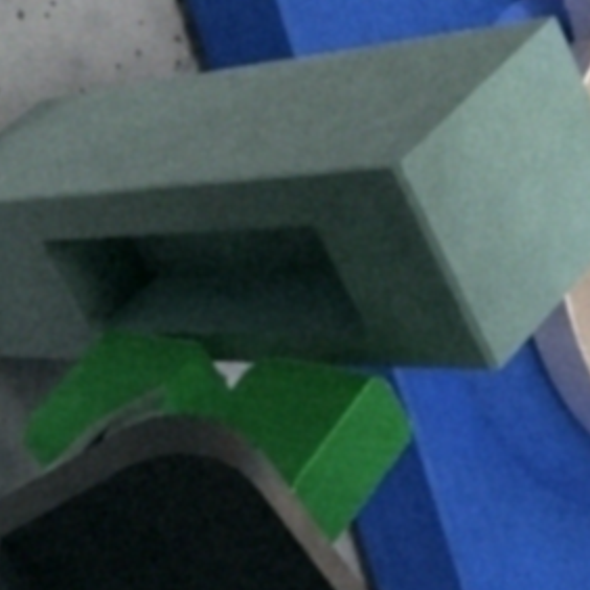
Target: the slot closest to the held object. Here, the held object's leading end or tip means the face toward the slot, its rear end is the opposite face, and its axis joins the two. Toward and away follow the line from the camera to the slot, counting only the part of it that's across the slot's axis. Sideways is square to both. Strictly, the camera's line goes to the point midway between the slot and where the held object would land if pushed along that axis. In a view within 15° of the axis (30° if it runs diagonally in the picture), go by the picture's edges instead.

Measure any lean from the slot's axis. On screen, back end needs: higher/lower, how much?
Higher, 6°
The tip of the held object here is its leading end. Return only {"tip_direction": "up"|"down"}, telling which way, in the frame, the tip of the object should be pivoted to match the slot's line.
{"tip_direction": "down"}
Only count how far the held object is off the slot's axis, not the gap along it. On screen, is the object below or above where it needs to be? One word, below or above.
below
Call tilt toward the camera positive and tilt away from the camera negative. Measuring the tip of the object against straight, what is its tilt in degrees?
+7°
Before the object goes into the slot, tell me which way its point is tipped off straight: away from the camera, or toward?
Toward
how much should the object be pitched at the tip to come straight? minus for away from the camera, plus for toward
-7°
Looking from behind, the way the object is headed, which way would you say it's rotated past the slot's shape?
Clockwise.
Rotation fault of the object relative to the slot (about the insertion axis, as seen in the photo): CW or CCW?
CW
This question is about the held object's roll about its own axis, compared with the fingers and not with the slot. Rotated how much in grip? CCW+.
-6°
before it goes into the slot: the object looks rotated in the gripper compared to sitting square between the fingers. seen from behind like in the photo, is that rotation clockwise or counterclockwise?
clockwise
